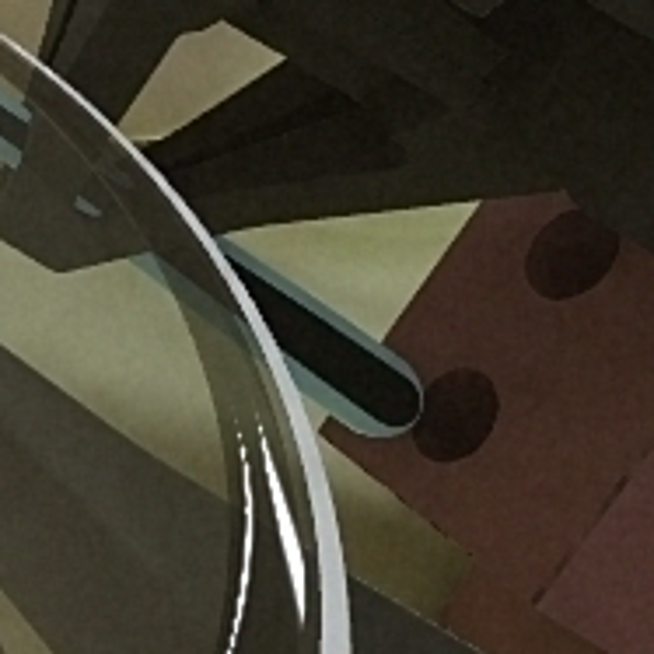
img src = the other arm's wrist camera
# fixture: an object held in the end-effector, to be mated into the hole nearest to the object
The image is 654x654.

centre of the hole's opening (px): (453,415)
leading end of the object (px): (405,415)
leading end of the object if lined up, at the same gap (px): (414,391)
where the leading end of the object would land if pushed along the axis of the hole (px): (445,439)

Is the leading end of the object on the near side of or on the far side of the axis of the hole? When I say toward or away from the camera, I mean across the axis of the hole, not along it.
near side

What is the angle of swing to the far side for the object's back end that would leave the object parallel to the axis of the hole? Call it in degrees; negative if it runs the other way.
2

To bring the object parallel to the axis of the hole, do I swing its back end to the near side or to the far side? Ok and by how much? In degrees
2° to the far side

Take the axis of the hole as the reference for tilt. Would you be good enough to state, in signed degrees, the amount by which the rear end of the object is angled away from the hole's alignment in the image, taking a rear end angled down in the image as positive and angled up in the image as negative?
-4°

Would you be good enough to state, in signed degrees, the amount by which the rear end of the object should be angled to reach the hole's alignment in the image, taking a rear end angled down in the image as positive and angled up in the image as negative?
+4°

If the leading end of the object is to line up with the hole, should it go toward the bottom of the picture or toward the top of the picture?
up
